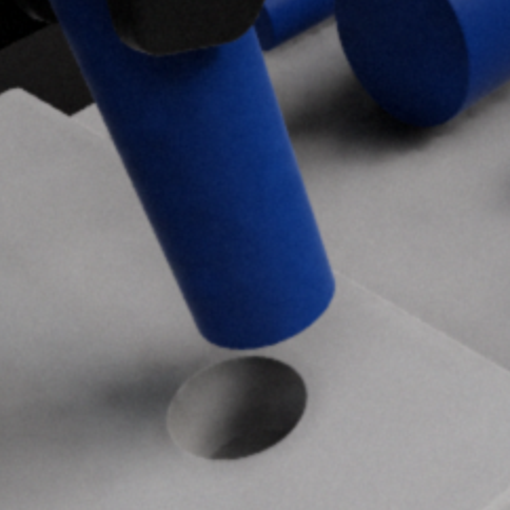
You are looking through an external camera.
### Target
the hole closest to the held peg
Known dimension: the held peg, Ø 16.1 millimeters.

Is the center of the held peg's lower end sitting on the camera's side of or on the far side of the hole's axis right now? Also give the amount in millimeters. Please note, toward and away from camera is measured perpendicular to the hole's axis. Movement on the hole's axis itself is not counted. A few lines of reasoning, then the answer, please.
Leading end at (265, 303), hole at (235, 404)
Gap along the axis ≈ 12.5 mm
Pushed straight in, it lands at (287, 381)
Its miss has a component of 6.8 px away from the camera
Scale that way ≈ 5.76 px/mm
Offset = 6.8 / 5.76 = 1.2 mm
Answer: Far side, 1.2 mm
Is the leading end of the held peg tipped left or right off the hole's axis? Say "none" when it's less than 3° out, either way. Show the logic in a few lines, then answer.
Leading end at (265, 303)
20 mm back along its center line: (206, 150)
If it were straight, that would be at (221, 148)
The difference has a component of 14.9 px left
At about 10.19 px/mm, that's 14.9 / 10.19 = 1.5 mm
Its tail end leans asin(1.5 / 20) = 4° that way, so its leading end points right
Answer: Right
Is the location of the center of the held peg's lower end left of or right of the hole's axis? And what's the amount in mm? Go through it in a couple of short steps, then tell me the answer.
Leading end at (265, 303), hole at (235, 404)
Gap along the axis ≈ 12.5 mm
Pushed straight in, it lands at (287, 381)
Its miss has a component of 56.3 px right
Scale that way ≈ 8.39 px/mm
Offset = 56.3 / 8.39 = 6.7 mm
Answer: Right, 6.7 mm
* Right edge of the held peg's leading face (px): (334, 277)
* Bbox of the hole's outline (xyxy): [168, 356, 305, 458]
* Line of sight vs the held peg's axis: 54°
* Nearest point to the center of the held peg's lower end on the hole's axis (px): (209, 327)
